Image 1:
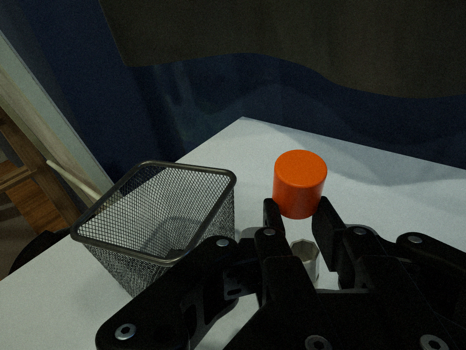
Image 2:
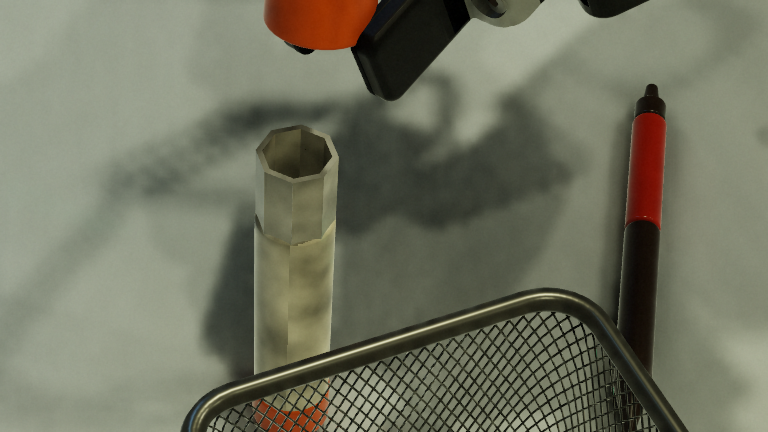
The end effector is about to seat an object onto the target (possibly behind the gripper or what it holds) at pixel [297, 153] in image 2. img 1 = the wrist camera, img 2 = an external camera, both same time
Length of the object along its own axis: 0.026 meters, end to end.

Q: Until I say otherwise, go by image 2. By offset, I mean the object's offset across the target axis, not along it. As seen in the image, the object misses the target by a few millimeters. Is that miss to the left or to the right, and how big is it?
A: To the right, 3.9 mm
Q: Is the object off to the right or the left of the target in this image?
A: The right
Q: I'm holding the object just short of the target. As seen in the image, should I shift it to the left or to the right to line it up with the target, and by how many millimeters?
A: To the left, 3.9 mm
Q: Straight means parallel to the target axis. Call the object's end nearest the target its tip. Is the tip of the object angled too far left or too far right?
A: Too far left
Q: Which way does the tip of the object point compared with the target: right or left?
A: Left
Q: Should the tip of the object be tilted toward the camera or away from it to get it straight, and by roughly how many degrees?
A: Away from the camera, 12°
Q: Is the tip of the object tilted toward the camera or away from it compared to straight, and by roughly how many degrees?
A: Toward the camera, 12°
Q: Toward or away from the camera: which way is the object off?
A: Toward the camera
